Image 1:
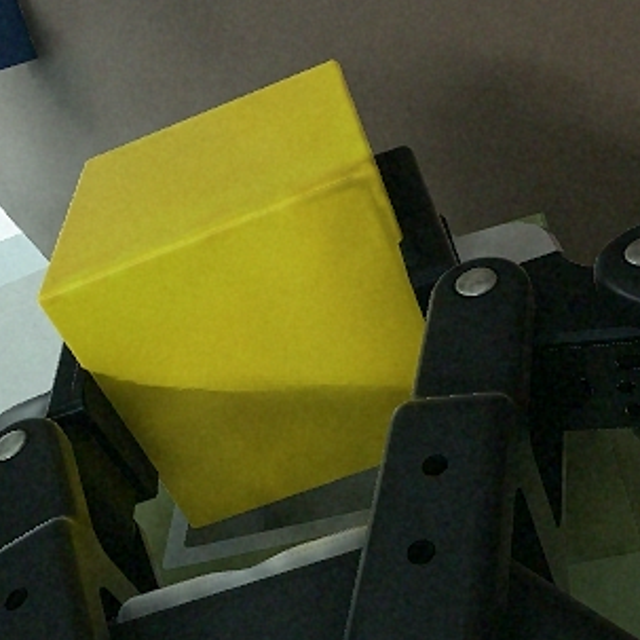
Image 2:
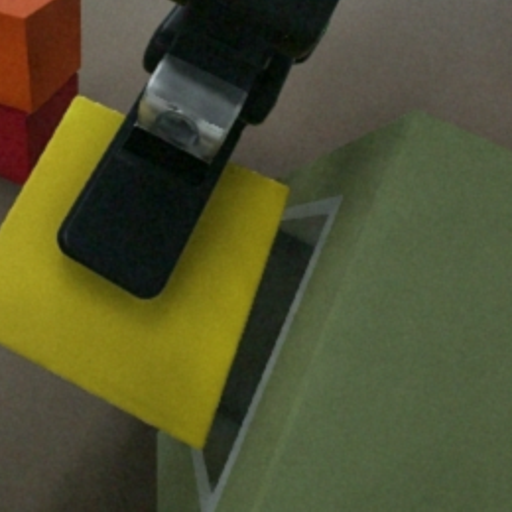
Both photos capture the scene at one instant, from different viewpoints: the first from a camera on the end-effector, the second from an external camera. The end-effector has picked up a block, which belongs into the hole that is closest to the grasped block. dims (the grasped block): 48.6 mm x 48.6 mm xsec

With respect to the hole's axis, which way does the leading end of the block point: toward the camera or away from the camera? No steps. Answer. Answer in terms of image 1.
toward

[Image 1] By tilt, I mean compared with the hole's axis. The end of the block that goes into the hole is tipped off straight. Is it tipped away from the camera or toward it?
toward

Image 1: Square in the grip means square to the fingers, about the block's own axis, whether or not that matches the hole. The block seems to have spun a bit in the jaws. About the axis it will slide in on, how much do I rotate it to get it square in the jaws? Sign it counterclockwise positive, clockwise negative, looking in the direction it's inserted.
-2°

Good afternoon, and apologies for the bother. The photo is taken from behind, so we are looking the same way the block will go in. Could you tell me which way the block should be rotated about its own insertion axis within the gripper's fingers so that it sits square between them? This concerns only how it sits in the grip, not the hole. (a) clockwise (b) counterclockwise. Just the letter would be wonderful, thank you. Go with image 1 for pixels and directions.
a

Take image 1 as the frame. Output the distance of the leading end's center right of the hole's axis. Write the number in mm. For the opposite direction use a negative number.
+0.4

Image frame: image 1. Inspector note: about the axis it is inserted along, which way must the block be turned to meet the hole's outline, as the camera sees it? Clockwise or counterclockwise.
clockwise

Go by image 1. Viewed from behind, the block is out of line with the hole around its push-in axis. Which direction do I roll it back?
Clockwise
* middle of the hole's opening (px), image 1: [325, 411]
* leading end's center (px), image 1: [318, 392]
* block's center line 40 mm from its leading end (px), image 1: [227, 209]
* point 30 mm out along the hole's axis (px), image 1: [262, 289]
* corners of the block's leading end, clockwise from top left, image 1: [200, 361], [418, 280], [475, 434], [192, 532]
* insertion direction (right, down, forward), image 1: [0.35, 0.73, 0.58]
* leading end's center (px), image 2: [225, 307]
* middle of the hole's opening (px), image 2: [247, 320]
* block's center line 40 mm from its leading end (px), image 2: [70, 232]
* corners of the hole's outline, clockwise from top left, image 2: [266, 222], [329, 213], [212, 497], [190, 394]
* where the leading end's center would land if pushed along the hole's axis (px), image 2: [247, 319]
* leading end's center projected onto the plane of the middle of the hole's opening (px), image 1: [328, 412]

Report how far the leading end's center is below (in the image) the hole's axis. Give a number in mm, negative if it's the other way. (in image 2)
-0.4

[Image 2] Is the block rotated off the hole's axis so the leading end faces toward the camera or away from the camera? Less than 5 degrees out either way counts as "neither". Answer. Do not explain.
neither
